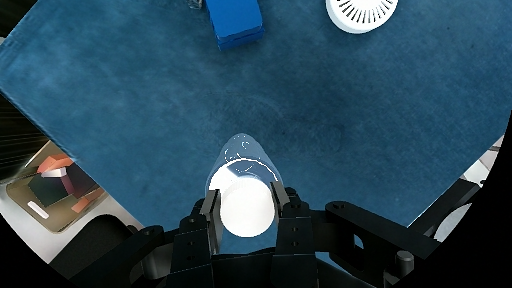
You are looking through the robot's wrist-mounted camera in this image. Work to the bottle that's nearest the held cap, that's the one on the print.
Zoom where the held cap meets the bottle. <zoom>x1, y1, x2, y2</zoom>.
<zoom>200, 150, 300, 250</zoom>
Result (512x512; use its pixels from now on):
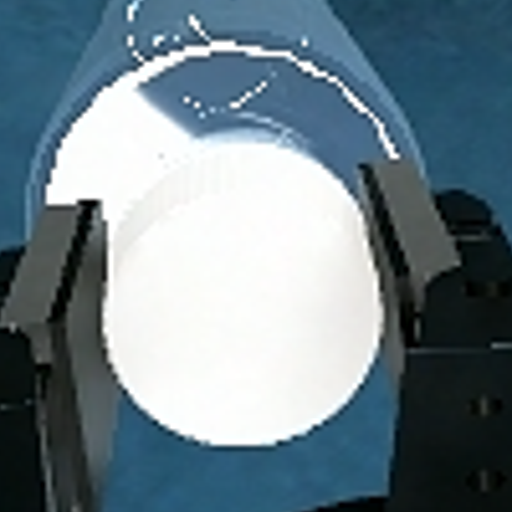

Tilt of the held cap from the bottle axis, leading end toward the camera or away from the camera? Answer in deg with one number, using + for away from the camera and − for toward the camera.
-7

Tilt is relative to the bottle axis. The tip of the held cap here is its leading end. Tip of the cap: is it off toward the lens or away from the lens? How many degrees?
Toward the lens, 7°
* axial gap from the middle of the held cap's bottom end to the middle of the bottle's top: 16.3 mm
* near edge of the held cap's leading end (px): x=233, y=141

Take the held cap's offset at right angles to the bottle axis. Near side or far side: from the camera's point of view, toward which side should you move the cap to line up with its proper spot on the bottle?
Far side
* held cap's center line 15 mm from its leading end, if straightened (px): x=242, y=310
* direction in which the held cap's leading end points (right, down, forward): [-0.06, -0.23, 0.97]

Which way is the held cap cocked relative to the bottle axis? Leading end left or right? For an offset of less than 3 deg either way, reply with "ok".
ok

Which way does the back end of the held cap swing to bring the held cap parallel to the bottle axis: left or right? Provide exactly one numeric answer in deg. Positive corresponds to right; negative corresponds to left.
0
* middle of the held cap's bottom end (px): x=240, y=266
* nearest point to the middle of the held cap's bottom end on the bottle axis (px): x=241, y=292
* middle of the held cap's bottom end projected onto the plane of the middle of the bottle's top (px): x=238, y=226
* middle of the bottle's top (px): x=239, y=250
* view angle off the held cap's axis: 25 deg
